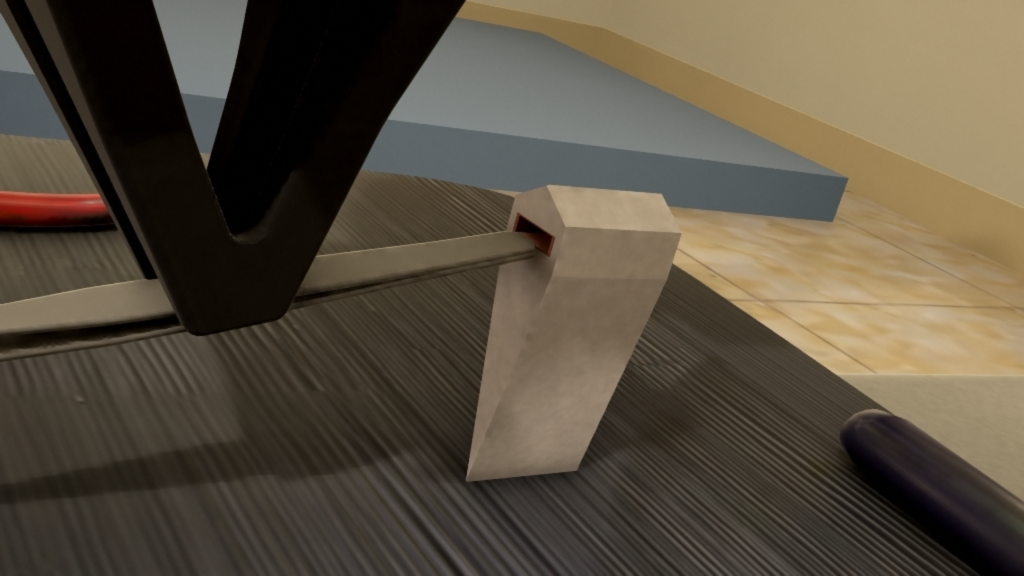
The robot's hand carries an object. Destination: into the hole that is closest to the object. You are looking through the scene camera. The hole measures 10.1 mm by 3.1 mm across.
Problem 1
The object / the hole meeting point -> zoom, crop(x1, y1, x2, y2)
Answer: crop(360, 140, 580, 360)
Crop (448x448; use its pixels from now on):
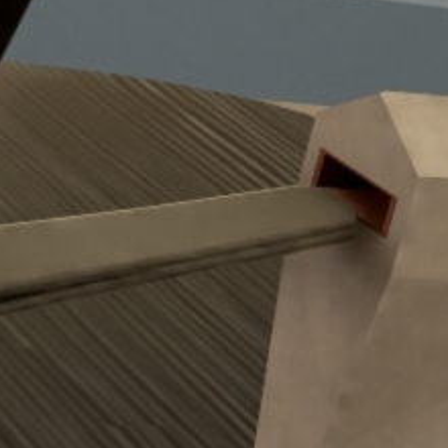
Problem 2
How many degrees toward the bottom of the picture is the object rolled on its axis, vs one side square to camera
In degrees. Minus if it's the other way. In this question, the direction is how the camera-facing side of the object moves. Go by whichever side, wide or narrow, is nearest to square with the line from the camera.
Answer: 29
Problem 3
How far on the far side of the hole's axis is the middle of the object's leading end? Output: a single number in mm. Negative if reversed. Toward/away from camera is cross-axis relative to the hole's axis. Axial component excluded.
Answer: 1
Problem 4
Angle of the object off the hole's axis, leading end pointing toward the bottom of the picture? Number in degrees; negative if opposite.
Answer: -10
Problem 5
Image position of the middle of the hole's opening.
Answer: (352, 192)
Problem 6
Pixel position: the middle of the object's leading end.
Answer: (341, 210)
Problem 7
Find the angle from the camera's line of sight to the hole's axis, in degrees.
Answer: 53
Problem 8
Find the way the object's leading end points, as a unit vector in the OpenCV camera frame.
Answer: [0.81, -0.16, 0.57]
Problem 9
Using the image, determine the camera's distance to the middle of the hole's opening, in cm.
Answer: 20.1 cm
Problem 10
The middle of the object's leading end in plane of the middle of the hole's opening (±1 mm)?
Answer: yes
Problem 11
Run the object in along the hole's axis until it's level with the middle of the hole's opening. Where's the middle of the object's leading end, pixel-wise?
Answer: (347, 210)
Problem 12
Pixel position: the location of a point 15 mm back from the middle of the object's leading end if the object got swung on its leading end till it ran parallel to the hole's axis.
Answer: (191, 203)
